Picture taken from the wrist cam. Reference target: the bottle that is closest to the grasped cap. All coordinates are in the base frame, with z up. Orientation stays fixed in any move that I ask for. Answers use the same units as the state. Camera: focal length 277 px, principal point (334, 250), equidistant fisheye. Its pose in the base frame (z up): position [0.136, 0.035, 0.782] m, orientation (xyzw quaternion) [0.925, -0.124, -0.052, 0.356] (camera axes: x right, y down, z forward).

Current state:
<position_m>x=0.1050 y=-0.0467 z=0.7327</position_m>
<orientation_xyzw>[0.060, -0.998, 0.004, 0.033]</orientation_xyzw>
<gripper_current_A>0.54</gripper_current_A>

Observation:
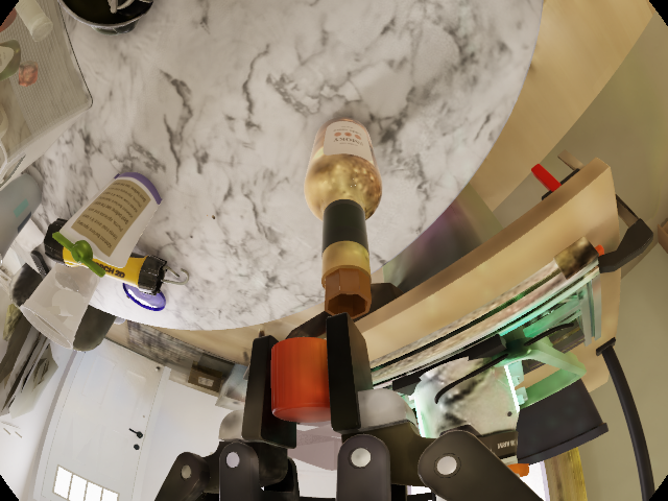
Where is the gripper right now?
x=0.1050 y=-0.0467 z=0.7327
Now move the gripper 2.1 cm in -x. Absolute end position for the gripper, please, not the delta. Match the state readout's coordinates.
x=0.0840 y=-0.0467 z=0.7327
